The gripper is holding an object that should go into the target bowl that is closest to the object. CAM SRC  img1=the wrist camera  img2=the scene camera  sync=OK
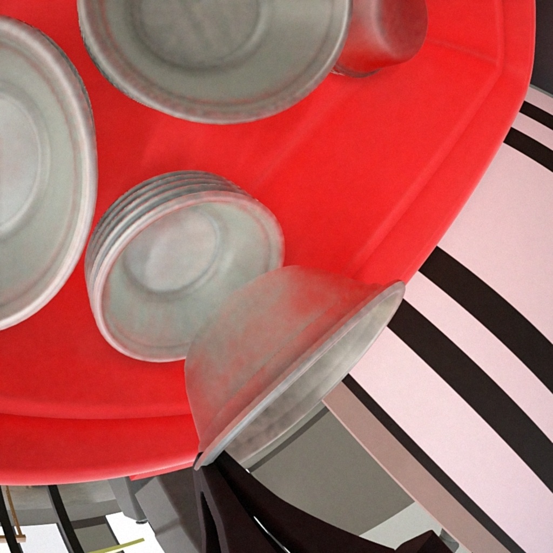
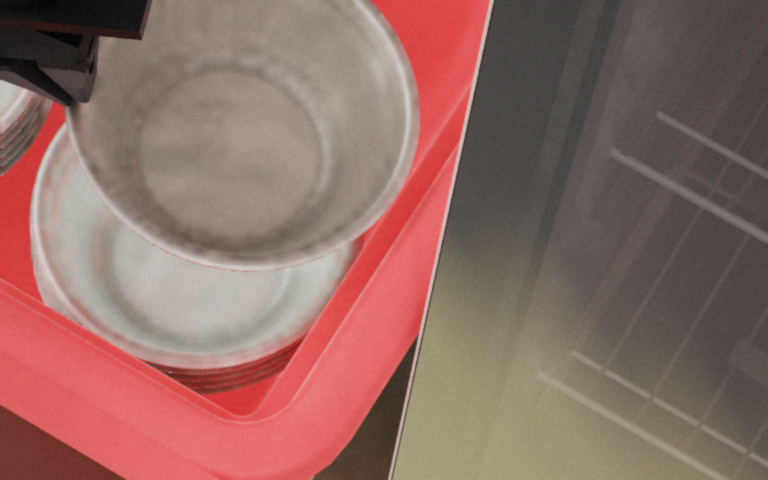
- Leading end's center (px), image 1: (250, 326)
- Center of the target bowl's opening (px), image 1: (200, 293)
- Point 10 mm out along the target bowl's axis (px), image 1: (207, 303)
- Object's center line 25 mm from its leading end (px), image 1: (277, 355)
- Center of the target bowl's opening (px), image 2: (200, 210)
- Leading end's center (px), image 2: (228, 154)
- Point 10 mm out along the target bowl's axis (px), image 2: (200, 201)
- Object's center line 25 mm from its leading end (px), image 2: (235, 131)
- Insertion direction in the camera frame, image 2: [-0.06, 0.39, 0.92]
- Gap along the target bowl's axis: 44.2 mm
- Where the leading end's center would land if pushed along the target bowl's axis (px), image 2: (226, 195)
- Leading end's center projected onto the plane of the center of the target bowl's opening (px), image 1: (217, 282)
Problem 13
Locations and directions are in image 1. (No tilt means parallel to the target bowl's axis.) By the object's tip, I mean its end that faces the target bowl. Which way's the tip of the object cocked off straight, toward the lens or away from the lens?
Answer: Toward
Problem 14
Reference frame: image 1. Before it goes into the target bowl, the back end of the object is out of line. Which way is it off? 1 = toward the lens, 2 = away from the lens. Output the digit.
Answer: 2
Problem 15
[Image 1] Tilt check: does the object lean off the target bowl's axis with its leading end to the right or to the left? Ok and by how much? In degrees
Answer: 4.4° left
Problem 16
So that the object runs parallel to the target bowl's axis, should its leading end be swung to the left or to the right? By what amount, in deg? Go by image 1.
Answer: 4.4° right
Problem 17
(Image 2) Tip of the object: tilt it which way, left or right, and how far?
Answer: 6.0° to the right
